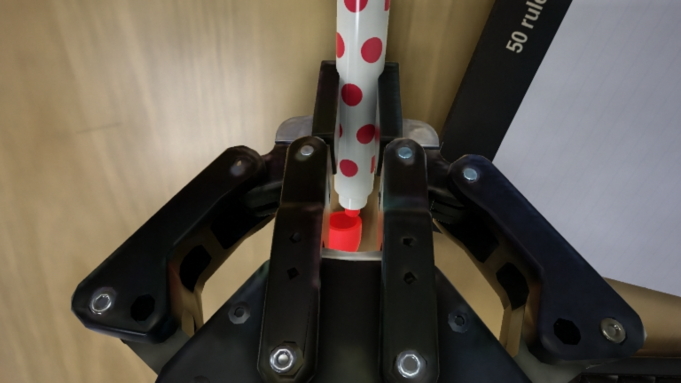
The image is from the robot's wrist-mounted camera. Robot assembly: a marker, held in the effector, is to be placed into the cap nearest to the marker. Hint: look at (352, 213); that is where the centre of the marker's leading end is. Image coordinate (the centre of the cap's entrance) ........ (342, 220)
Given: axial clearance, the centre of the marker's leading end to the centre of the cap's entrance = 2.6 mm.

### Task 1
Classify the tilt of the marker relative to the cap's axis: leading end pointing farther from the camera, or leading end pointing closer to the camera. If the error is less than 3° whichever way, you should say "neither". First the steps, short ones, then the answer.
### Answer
Leading end at (352, 213)
50 mm back along its center line: (357, 114)
If it were straight, that would be at (354, 106)
The difference has a component of 5.9 px closer to the camera
At about 0.69 px/mm, that's 5.9 / 0.69 = 8.6 mm
Its back end leans asin(8.6 / 50) = 10° that way, so its leading end points farther from the camera
=> farther
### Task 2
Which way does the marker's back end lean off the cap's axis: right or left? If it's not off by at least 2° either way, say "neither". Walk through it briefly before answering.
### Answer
Leading end at (352, 213)
50 mm back along its center line: (357, 114)
If it were straight, that would be at (354, 106)
The difference has a component of 2.5 px right
At about 2.55 px/mm, that's 2.5 / 2.55 = 1.0 mm
Its back end leans asin(1.0 / 50) = 1° that way, so its leading end points left
=> neither
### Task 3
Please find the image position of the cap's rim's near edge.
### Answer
(342, 228)
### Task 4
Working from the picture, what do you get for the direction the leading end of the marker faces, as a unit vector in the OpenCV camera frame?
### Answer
[-0.02, 0.80, 0.61]
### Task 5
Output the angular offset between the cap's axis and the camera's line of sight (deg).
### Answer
58
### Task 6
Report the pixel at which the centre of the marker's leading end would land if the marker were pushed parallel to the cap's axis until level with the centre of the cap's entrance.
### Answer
(352, 218)
